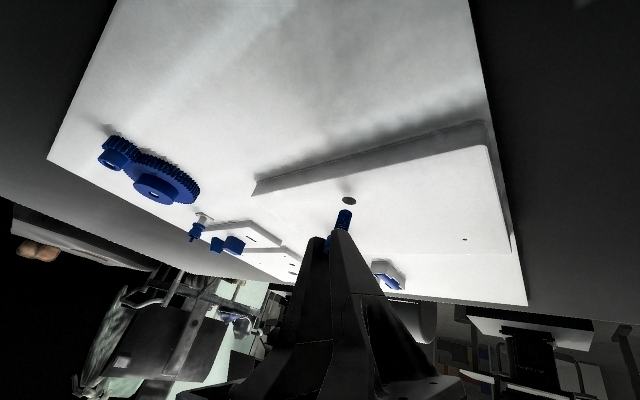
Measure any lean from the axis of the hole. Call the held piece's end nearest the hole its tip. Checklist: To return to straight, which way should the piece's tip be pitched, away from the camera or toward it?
The tip should be pitched 10° toward the camera.
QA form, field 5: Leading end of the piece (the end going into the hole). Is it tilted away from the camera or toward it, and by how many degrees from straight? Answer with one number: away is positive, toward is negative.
10°
